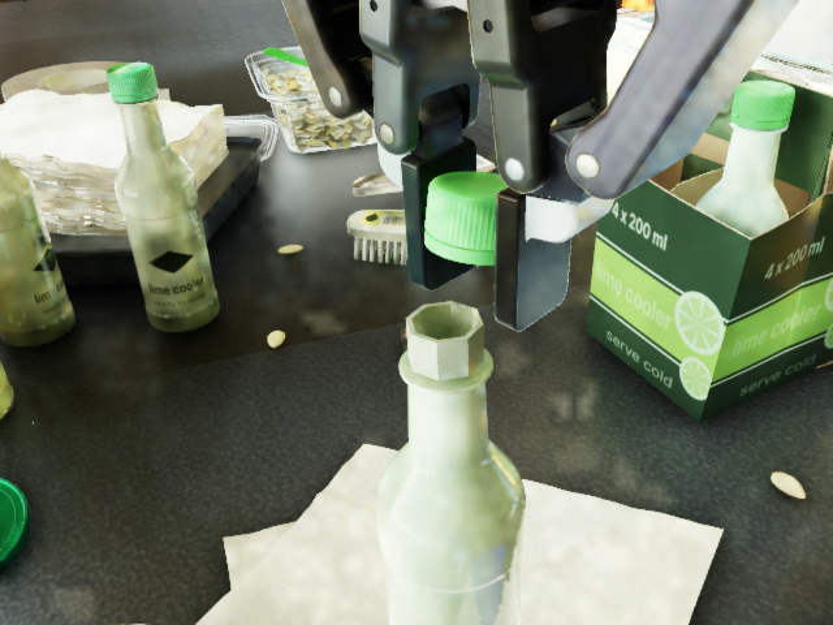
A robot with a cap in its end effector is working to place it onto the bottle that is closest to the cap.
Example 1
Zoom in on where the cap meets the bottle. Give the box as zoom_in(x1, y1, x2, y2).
zoom_in(370, 140, 600, 370)
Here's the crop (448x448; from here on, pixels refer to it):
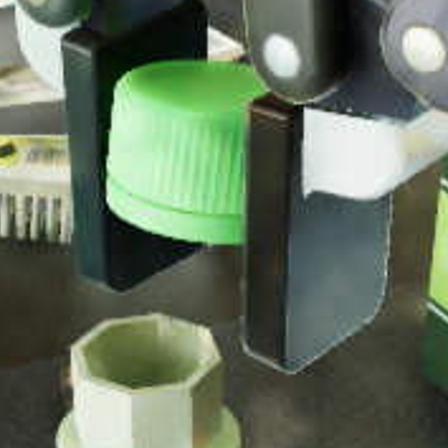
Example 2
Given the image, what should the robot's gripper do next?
Swing the cap's tail end 6 deg left and 7 deg toward the camera, pivoting on its leading end. Shift the cap 8.5 mm left and 1.8 mm away from the camera. Then slide it straight on.
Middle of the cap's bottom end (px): [207, 205]
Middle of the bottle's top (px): [144, 352]
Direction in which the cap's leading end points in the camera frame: [-0.07, 0.90, 0.43]
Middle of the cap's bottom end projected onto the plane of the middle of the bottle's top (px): [206, 359]
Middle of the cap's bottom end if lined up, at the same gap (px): [141, 199]
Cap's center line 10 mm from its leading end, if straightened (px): [207, 134]
